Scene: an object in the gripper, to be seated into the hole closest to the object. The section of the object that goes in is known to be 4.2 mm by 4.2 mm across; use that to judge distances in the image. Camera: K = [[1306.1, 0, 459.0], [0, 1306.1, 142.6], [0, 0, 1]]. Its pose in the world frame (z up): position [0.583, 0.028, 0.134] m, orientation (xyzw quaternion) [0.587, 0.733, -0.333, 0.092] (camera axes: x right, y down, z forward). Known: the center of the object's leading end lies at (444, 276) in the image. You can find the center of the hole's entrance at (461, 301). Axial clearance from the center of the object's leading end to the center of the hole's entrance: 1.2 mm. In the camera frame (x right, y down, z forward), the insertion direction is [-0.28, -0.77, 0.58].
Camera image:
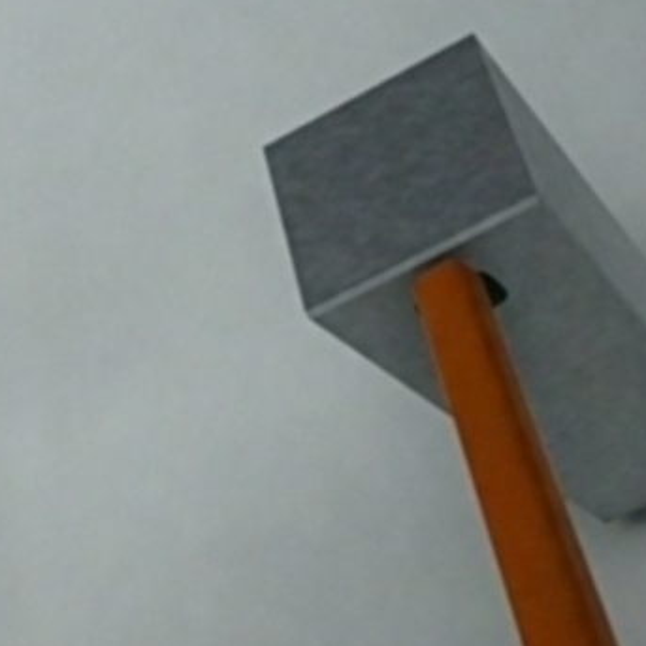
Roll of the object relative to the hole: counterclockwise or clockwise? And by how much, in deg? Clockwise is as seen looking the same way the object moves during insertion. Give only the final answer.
counterclockwise, 7°
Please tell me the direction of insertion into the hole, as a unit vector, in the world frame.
[-0.77, -0.64, 0.00]
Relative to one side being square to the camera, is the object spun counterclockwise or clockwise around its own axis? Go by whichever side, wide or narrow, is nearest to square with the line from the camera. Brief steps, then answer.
Across its leading end, its midline runs from (420, 291) to (469, 262)
Square to the camera, that would run from (416, 286) to (473, 266)
So it's rolled about 23° counterclockwise
Final answer: counterclockwise
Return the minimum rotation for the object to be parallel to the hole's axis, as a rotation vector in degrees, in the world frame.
[0, 0, 0]
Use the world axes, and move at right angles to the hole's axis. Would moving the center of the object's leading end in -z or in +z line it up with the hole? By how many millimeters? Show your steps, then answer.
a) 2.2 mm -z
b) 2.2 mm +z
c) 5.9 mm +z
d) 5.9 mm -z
Move right ≈ 0.6 mm, along [-0.58, 0.70, -0.41]
Move away from the camera ≈ 6.2 mm, along [0.26, -0.31, -0.91]
z: 0.6 × -0.41 + 6.2 × -0.91 = -5.9 mm
Final answer: d
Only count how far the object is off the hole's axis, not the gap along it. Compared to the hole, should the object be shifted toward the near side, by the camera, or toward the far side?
Toward the far side, 6.2 mm.
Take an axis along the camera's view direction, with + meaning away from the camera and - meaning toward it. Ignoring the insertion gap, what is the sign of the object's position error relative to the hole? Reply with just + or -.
-
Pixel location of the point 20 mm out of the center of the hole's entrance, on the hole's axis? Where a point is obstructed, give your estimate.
(552, 566)
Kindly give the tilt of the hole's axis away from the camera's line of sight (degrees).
61°
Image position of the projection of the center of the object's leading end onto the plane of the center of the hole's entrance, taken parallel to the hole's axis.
(439, 261)
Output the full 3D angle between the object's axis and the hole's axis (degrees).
1°
